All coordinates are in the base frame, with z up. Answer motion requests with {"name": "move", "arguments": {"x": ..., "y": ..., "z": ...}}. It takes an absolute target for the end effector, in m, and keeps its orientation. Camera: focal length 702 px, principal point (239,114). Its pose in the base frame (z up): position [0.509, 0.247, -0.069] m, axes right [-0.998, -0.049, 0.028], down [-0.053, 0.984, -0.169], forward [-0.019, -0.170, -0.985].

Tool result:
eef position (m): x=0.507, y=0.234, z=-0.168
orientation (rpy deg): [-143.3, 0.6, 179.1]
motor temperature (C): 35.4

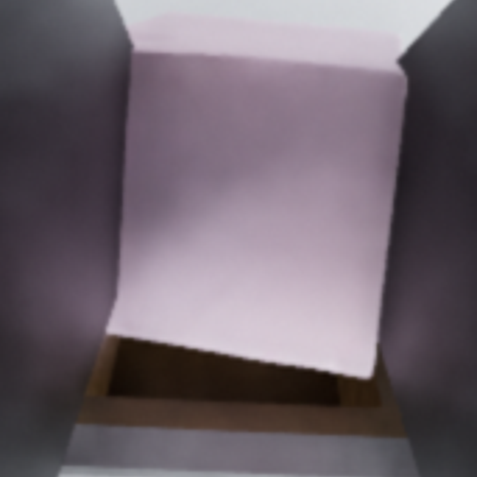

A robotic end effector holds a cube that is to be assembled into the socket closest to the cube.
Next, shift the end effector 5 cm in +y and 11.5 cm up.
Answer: {"name": "move", "arguments": {"x": 0.507, "y": 0.284, "z": -0.053}}

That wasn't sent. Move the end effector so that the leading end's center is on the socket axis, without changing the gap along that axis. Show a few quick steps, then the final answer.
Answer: Now at x=0.507, y=0.234, z=-0.168
Move by x=0.001, y=0.000, z=0.000
x: 0.507 + 0.001 = 0.508
y: 0.234 + 0.000 = 0.234
z: -0.168 + 0.000 = -0.168
So: {"name": "move", "arguments": {"x": 0.508, "y": 0.234, "z": -0.168}}
